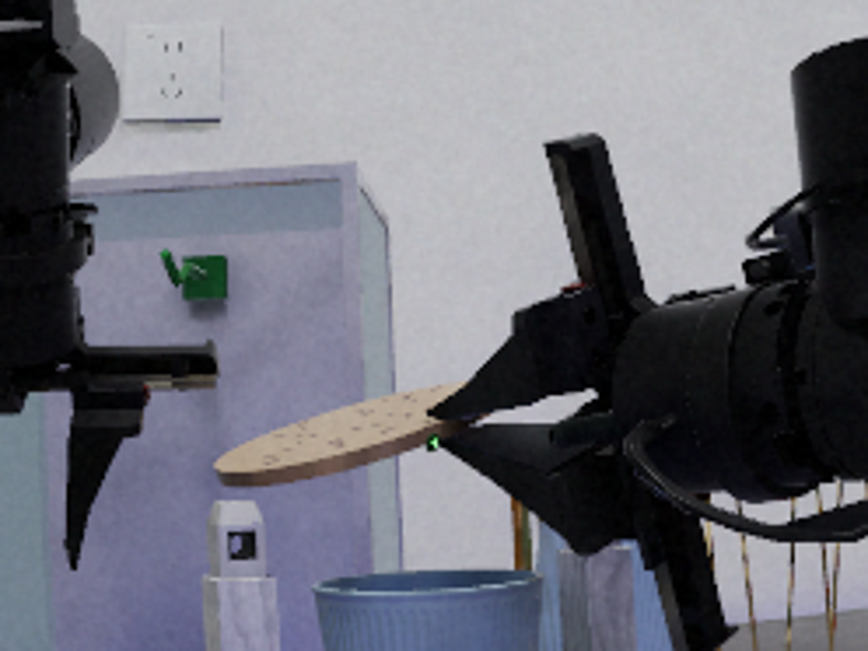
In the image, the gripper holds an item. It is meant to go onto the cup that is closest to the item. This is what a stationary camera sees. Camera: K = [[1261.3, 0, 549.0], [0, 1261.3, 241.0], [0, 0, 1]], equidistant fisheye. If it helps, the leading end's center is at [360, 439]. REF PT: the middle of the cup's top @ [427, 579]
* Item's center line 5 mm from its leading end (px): [356, 426]
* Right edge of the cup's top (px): [544, 572]
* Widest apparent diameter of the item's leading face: 295 px
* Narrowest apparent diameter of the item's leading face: 48 px
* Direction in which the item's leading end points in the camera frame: [0.26, 0.96, 0.05]
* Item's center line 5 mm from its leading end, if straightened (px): [359, 426]
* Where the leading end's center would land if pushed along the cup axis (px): [367, 574]
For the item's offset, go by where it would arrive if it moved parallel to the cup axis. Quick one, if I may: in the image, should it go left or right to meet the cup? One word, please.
right
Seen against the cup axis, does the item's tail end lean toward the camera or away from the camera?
Toward
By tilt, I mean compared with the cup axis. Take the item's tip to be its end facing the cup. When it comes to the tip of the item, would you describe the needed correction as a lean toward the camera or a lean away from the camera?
Toward
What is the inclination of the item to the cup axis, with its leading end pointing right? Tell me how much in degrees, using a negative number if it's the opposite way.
+13
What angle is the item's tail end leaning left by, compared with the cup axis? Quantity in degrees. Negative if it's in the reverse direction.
+13
